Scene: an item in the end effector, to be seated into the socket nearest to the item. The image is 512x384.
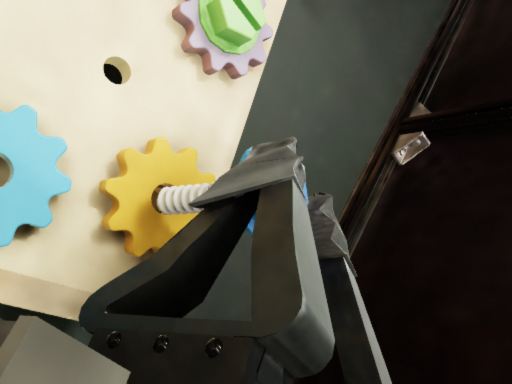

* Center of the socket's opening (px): (166, 199)
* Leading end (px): (164, 199)
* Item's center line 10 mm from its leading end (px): (183, 198)
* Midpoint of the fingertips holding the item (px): (303, 168)
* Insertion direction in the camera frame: [-0.59, 0.03, 0.81]
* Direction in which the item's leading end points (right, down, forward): [-0.86, 0.07, 0.50]
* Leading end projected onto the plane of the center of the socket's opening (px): (157, 199)
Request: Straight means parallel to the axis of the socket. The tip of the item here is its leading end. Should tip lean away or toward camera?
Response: away
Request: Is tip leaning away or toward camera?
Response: toward
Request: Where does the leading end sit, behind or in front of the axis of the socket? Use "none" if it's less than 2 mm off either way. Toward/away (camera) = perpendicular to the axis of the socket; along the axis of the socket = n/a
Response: In front
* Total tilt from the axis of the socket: 24°
